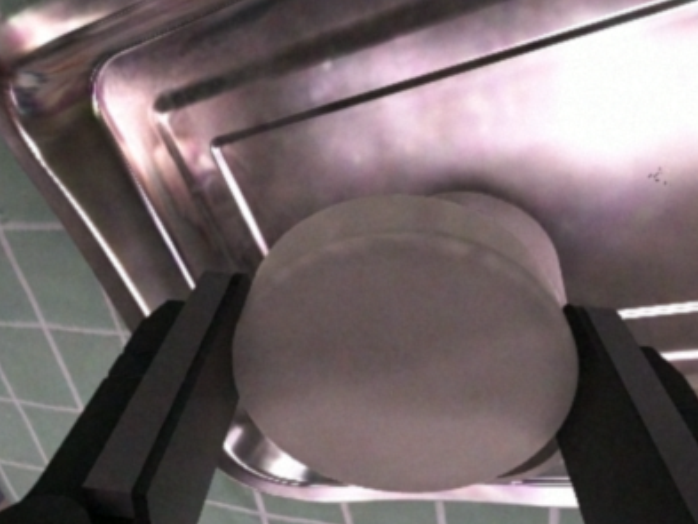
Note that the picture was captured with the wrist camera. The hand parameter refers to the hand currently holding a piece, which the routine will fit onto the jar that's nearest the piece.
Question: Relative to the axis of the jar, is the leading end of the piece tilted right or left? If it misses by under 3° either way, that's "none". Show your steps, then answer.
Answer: Leading end at (398,326)
10 mm back along its center line: (399,374)
If it were straight, that would be at (388,373)
The difference has a component of 11.7 px right
At about 6.49 px/mm, that's 11.7 / 6.49 = 1.8 mm
Its rear end leans asin(1.8 / 10) = 10° that way, so its leading end points left
So: Left
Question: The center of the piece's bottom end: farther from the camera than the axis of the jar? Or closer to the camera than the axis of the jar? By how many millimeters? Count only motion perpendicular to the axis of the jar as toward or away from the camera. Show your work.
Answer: Leading end at (398,326), jar at (453,402)
Gap along the axis ≈ 5.7 mm
Pushed straight on, it lands at (404,304)
Its miss has a component of 84.2 px closer to the camera
Scale that way ≈ 3.91 px/mm
Offset = 84.2 / 3.91 = 21.5 mm
So: Closer, 21.5 mm
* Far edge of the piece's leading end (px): (387,432)
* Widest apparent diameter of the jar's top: 244 px
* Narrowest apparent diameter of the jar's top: 166 px
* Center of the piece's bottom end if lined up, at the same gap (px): (451,429)
